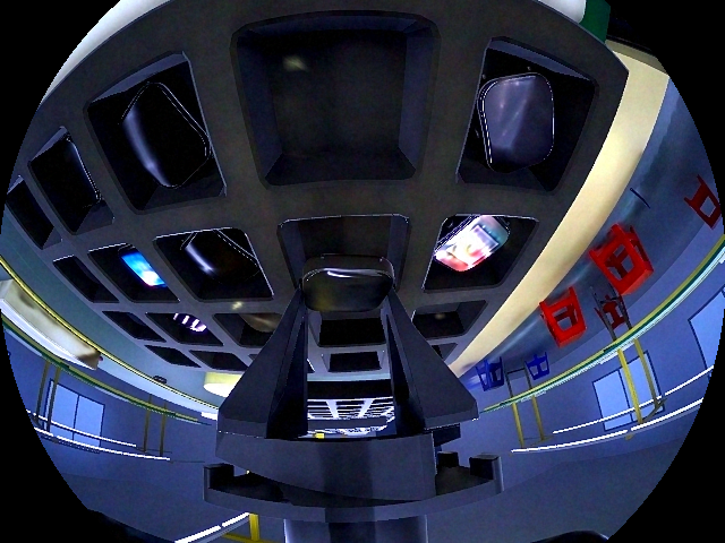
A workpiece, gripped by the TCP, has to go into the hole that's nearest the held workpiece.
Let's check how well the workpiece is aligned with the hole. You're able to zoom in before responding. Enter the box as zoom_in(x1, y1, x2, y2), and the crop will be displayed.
zoom_in(240, 180, 460, 400)
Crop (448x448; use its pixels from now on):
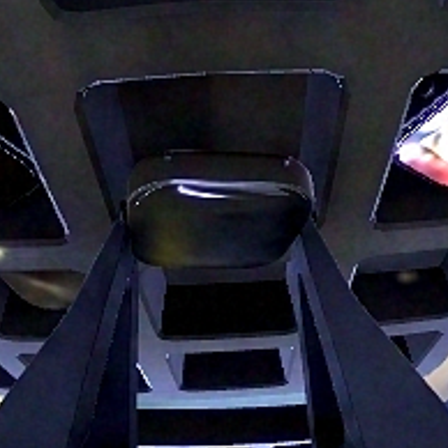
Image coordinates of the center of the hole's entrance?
(216, 173)
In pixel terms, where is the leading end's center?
(213, 193)
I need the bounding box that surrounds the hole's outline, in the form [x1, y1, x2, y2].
[67, 70, 354, 245]
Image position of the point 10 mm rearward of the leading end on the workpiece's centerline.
(214, 230)
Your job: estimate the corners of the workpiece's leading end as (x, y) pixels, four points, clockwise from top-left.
(138, 141), (309, 149), (267, 230), (140, 227)
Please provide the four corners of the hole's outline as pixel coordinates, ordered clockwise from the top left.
(67, 84), (354, 70), (319, 235), (120, 245)
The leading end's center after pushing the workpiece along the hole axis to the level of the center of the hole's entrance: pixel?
(212, 173)
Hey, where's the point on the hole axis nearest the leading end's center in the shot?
(216, 193)
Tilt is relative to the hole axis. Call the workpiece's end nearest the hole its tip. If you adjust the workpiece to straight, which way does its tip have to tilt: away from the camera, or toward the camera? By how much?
Away from the camera, 10 degrees
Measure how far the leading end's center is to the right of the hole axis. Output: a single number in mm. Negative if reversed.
-0.9
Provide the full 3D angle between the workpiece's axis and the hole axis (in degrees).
10°
